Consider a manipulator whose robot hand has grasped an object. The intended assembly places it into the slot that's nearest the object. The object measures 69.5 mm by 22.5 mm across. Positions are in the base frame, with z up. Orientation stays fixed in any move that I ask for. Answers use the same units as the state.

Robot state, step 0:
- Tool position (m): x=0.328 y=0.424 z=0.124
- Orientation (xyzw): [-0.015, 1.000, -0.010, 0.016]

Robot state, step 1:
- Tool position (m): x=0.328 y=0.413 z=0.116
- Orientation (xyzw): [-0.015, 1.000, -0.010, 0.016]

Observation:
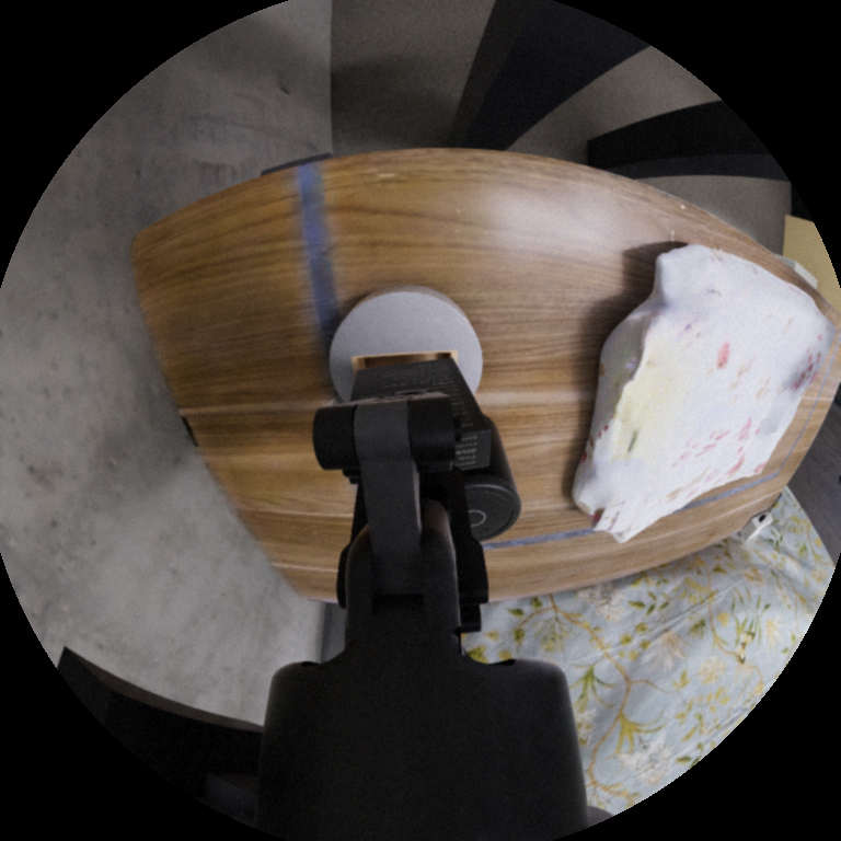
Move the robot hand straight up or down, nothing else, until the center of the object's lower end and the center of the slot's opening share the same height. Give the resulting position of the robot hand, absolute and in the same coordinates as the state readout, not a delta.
x=0.328 y=0.413 z=0.102
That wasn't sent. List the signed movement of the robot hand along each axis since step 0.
x=0.000 y=-0.011 z=-0.008
